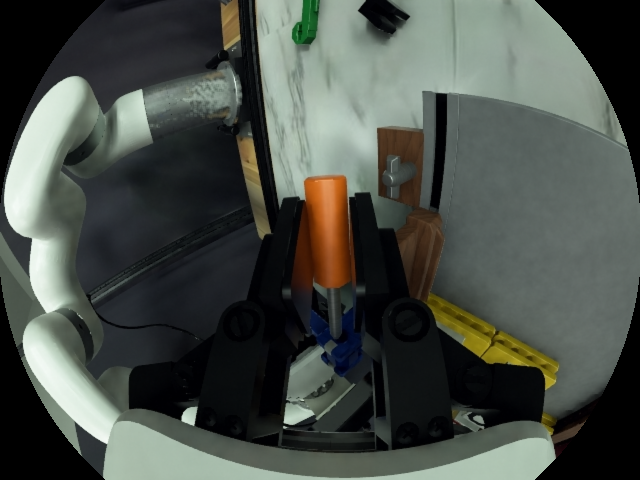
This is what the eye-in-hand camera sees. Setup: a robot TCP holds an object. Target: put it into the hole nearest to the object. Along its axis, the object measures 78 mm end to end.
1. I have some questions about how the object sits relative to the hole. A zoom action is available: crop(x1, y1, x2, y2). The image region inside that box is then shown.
crop(290, 270, 390, 370)
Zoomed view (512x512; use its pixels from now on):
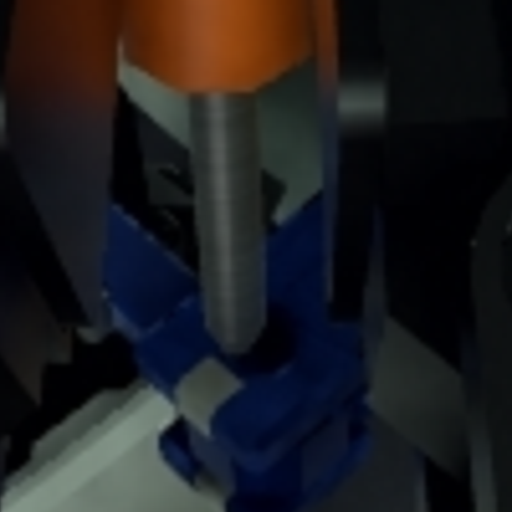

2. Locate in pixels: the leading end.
(237, 346)

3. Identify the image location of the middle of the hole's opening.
(262, 339)

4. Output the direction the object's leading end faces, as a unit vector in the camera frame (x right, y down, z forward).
[0.08, 0.93, 0.35]

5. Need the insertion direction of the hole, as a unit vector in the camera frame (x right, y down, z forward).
[0.11, 0.82, 0.56]

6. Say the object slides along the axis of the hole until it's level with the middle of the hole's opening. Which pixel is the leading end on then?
(238, 357)

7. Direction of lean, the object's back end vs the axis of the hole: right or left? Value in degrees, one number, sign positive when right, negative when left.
+1

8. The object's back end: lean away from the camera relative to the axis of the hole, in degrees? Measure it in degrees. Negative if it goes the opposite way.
+14

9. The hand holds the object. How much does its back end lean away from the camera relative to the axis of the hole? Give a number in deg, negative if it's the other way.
+14

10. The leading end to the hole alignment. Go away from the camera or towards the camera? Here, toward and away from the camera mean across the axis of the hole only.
Away

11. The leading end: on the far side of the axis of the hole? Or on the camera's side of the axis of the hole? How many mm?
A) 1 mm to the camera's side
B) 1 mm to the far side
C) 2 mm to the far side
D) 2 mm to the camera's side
D
